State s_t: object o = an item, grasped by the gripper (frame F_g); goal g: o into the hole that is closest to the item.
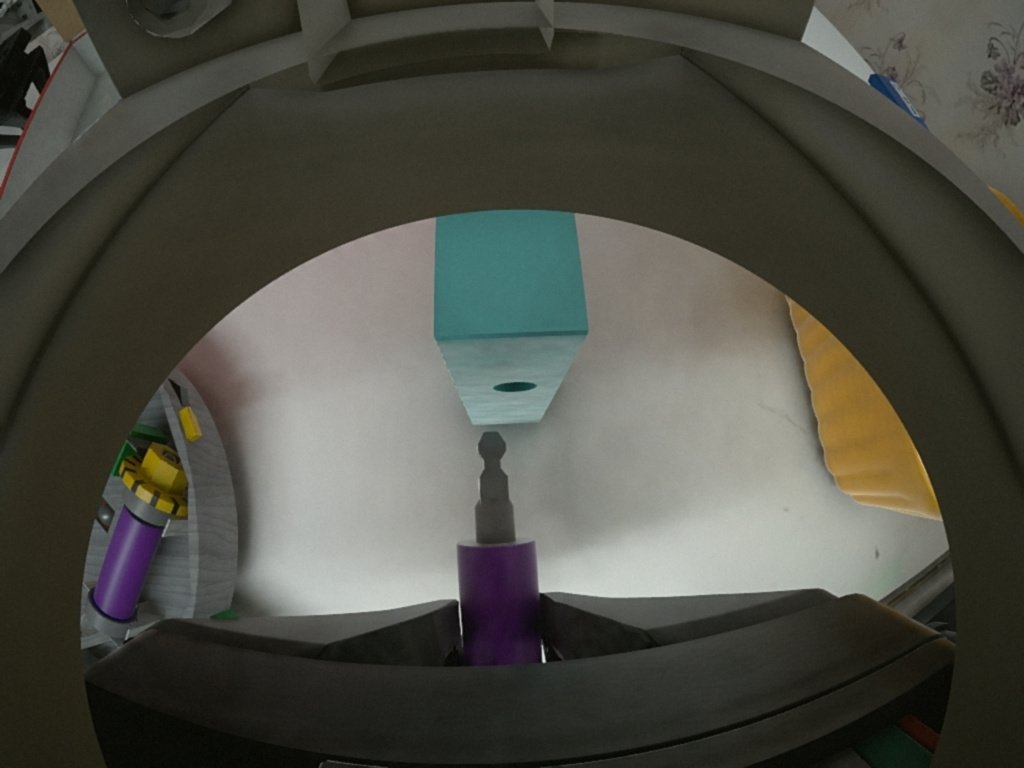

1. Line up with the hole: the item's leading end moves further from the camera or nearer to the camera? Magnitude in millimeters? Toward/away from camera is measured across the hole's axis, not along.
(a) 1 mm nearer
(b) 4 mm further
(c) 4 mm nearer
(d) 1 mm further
b
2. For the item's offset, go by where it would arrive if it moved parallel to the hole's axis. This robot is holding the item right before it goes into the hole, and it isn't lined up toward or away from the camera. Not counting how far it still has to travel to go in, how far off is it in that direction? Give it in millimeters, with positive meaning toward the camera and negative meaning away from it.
+4 mm
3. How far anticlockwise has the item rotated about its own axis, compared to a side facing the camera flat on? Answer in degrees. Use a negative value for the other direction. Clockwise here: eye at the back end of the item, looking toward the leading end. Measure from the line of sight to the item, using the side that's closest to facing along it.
-5
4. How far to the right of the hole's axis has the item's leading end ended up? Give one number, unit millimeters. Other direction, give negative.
-6
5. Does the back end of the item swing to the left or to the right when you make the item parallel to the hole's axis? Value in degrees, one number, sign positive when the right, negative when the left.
0
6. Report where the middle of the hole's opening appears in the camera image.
(515, 387)
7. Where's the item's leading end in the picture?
(490, 432)
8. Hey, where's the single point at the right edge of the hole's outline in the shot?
(537, 386)
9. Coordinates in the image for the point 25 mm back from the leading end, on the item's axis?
(496, 541)
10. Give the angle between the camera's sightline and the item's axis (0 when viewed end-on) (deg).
83
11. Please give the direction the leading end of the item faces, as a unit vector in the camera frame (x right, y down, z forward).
[-0.05, -0.97, 0.23]
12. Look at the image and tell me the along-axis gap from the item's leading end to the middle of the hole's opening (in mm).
11
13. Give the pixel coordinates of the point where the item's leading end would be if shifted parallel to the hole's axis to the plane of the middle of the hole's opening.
(488, 384)
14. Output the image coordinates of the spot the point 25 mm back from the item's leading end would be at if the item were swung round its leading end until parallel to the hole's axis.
(495, 541)
